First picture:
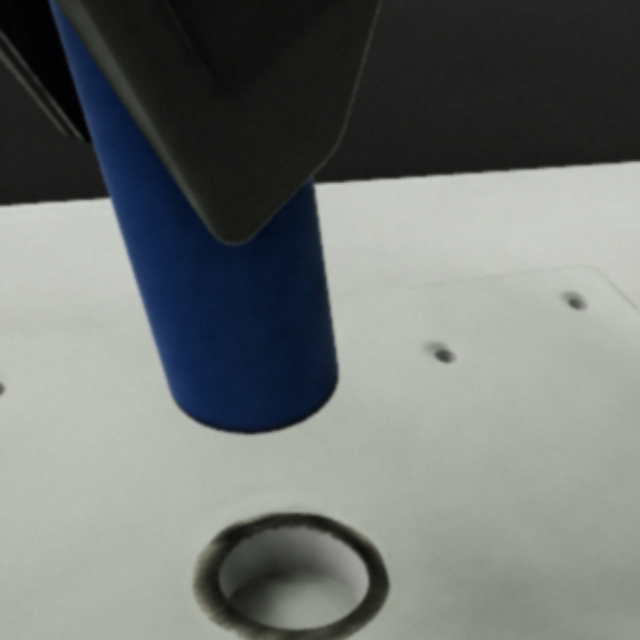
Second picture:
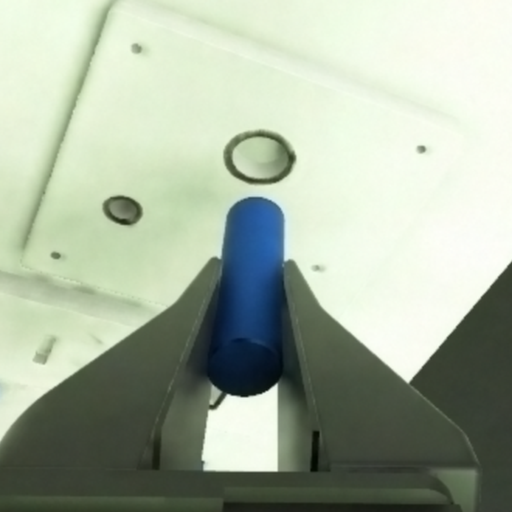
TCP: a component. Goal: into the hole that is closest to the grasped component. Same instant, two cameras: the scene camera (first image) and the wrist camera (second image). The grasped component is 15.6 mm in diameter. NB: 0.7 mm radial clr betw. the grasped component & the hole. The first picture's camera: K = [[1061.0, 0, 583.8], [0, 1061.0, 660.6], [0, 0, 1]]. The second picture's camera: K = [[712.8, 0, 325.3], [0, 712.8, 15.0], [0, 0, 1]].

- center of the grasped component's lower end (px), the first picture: (255, 378)
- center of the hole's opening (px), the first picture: (295, 575)
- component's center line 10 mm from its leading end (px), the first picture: (236, 291)
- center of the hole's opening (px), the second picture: (260, 158)
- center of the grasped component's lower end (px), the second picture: (255, 220)
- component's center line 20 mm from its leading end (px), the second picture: (251, 271)
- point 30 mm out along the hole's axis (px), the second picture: (253, 234)
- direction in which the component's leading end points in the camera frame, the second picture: [-0.05, -0.35, 0.94]
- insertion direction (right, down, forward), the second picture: [-0.02, -0.50, 0.86]
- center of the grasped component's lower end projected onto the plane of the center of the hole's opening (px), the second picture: (261, 147)
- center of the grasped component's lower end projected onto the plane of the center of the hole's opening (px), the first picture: (260, 592)
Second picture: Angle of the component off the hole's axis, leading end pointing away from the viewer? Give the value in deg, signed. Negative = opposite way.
10
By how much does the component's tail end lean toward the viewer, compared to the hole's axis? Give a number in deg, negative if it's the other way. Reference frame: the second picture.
10
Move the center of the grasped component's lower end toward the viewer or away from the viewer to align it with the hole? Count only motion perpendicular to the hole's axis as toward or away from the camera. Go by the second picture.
away
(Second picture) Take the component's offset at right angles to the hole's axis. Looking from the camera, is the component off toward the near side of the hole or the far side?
Near side
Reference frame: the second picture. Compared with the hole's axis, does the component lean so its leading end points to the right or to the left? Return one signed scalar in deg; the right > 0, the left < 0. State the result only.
0
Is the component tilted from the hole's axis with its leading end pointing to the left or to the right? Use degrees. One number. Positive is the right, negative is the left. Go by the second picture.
0
